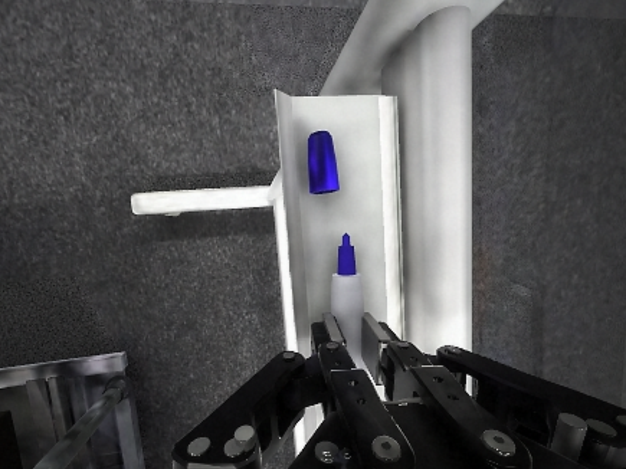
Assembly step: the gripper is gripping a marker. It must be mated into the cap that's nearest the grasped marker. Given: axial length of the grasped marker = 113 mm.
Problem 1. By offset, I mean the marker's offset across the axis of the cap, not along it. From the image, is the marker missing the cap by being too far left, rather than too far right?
No
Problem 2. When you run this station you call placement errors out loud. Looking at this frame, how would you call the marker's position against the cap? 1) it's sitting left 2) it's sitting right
2
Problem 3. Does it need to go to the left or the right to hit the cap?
left
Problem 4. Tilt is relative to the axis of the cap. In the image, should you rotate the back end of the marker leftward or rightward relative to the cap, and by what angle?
Rightward, 3.6°
